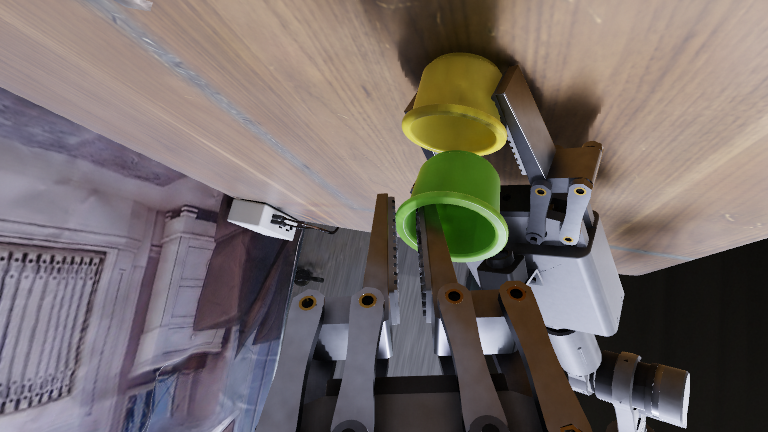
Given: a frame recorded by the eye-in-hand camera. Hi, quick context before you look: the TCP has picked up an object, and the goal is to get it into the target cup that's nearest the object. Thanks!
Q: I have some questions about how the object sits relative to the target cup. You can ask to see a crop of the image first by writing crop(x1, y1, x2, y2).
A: crop(370, 60, 560, 250)
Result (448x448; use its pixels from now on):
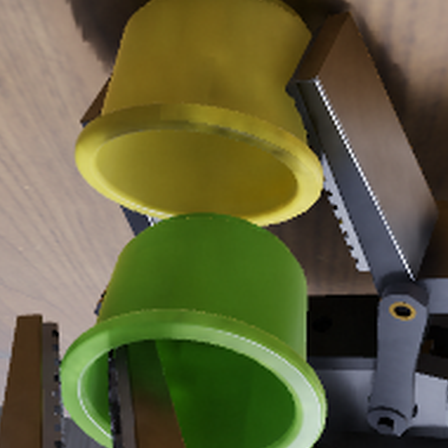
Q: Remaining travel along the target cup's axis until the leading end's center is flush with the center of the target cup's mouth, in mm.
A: 23 mm
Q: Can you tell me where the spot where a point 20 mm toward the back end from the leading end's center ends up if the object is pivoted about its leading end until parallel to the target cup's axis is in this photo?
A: (194, 366)
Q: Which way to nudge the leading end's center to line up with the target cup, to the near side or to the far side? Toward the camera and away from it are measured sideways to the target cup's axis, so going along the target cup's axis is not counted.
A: far side
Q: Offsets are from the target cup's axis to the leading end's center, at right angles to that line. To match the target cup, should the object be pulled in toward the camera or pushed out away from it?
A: Pushed out
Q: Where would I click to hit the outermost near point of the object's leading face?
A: (223, 213)
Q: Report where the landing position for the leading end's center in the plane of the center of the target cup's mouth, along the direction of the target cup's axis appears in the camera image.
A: (228, 171)
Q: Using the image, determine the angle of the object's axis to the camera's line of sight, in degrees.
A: 48°
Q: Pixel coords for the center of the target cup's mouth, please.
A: (193, 180)
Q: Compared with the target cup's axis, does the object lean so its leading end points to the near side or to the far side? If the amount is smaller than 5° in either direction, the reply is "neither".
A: far side
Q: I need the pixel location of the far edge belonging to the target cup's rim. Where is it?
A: (188, 218)
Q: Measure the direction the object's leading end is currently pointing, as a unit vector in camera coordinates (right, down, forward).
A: [0.24, -0.79, 0.57]
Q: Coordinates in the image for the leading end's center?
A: (210, 275)
